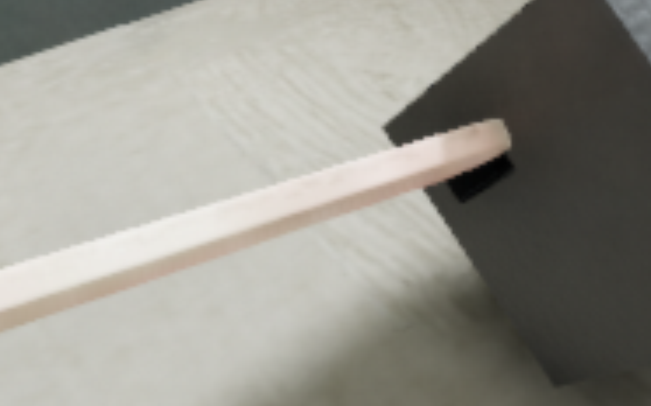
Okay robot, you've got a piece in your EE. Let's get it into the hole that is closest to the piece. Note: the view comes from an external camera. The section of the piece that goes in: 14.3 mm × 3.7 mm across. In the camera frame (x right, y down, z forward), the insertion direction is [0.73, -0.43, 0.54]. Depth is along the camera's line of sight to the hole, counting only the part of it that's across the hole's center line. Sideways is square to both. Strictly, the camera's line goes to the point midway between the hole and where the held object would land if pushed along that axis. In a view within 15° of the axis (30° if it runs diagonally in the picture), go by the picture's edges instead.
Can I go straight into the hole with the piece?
Not yet. Swing the piece's back end 12° down in the image and 7° farther from the camera, pivoting on its leading end. Move the piece 0.0020 m down in the image and 0.0097 m farther from the camera. Then push it straight in.
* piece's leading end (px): (493, 141)
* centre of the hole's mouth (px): (476, 172)
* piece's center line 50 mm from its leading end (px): (129, 260)
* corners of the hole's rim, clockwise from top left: (440, 173), (494, 137), (517, 171), (461, 204)
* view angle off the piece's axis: 49°
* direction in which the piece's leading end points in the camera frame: [0.78, -0.20, 0.60]
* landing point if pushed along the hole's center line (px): (502, 135)
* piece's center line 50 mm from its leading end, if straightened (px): (161, 366)
